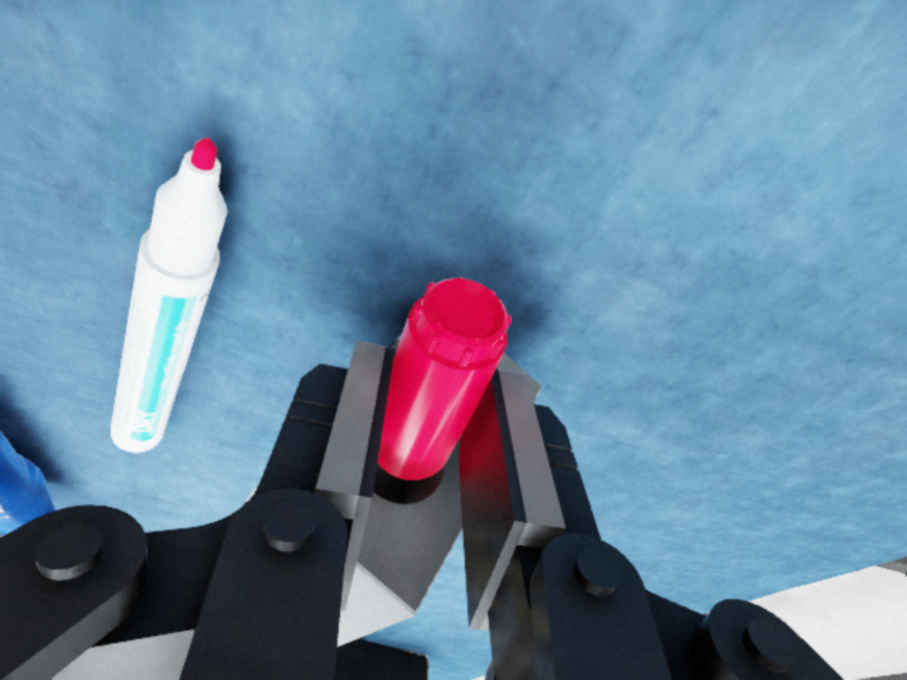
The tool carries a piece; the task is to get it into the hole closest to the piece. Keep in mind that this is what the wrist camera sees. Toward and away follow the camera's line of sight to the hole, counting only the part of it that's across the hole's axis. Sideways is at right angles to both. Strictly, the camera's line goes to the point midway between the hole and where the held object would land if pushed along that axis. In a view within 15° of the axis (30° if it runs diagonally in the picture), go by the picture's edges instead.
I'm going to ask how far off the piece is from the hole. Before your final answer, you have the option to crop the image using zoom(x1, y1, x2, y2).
zoom(290, 270, 700, 680)
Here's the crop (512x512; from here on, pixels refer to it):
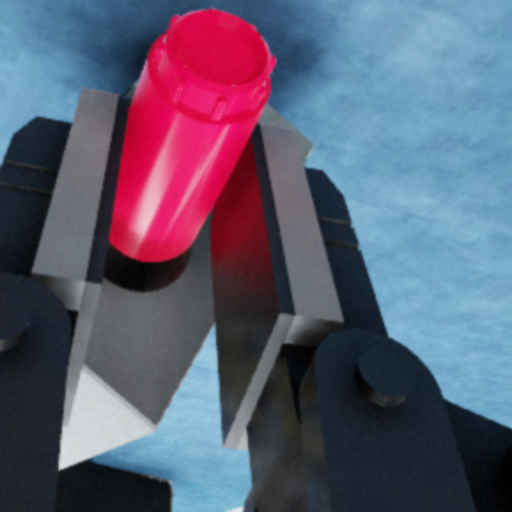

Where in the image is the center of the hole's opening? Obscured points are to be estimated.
(136, 228)

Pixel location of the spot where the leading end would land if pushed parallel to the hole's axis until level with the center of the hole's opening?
(142, 221)

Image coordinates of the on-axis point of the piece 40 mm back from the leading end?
(212, 66)

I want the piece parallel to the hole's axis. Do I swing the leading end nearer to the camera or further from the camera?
nearer

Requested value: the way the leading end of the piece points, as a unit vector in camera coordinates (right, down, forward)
[-0.26, 0.60, 0.76]

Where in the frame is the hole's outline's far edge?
(174, 194)

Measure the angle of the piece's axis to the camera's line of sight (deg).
29.7°

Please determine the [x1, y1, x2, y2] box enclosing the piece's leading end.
[98, 171, 198, 263]

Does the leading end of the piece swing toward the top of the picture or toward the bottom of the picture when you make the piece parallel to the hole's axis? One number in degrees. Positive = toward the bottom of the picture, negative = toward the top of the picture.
-12.3

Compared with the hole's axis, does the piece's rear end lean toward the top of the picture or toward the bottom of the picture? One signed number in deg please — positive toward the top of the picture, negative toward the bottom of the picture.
12.3

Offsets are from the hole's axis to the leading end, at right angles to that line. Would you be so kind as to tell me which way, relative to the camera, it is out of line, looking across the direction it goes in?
Away from the camera

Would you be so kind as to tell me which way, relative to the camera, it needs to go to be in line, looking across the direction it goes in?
Toward the camera

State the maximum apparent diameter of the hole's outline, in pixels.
129 px

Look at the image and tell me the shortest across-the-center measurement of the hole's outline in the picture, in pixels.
108 px

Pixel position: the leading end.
(148, 215)

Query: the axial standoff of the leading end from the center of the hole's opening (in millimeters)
3 mm
